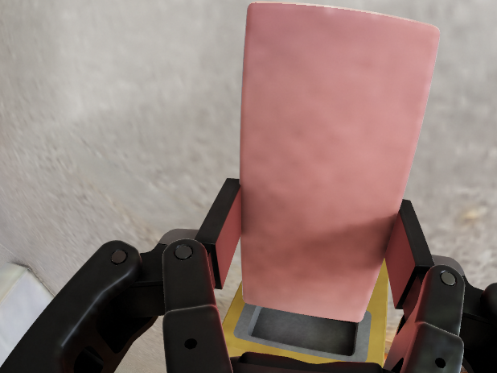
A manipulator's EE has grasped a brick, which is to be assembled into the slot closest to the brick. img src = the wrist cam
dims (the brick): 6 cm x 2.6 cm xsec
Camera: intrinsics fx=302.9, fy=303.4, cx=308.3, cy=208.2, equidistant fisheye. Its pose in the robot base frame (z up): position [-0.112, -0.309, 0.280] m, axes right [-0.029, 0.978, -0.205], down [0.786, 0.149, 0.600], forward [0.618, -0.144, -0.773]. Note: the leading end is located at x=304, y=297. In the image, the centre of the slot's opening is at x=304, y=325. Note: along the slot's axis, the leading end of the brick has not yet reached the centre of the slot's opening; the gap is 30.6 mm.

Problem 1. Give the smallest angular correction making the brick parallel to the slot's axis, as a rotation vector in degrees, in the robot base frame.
[0, 8, 3]
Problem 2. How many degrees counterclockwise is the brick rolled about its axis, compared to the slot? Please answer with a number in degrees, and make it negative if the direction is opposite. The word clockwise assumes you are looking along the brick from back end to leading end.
4
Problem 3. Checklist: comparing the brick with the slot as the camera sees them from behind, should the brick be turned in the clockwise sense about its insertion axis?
Yes
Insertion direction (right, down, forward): [-0.03, 0.79, 0.62]
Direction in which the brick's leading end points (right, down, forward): [-0.11, 0.85, 0.52]
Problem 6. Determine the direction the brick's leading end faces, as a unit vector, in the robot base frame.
[0.99, -0.05, 0.13]
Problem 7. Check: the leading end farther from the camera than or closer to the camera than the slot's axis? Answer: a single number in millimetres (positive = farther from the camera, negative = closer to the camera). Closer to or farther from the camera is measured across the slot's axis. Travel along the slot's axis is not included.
-0.7
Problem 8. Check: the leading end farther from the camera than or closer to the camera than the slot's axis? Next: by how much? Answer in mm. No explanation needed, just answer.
Closer, 0.7 mm
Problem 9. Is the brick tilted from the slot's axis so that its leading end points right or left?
Left
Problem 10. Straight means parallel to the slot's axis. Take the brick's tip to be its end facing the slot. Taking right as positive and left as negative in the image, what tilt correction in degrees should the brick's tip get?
4°
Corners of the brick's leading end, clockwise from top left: x=255, y=271, x=361, y=289, x=360, y=324, x=242, y=304
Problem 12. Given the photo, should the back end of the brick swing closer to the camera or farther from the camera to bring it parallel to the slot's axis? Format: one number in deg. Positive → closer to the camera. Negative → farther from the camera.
7
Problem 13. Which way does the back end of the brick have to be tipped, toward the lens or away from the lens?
Toward the lens
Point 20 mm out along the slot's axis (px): x=304, y=307
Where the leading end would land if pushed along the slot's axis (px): x=303, y=326
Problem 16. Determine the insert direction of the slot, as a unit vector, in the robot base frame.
[1.00, 0.00, 0.00]
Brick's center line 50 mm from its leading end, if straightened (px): x=307, y=224
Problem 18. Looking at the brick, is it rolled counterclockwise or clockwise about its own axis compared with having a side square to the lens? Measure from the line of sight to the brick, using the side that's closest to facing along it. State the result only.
Clockwise
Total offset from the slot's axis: 0.7 mm
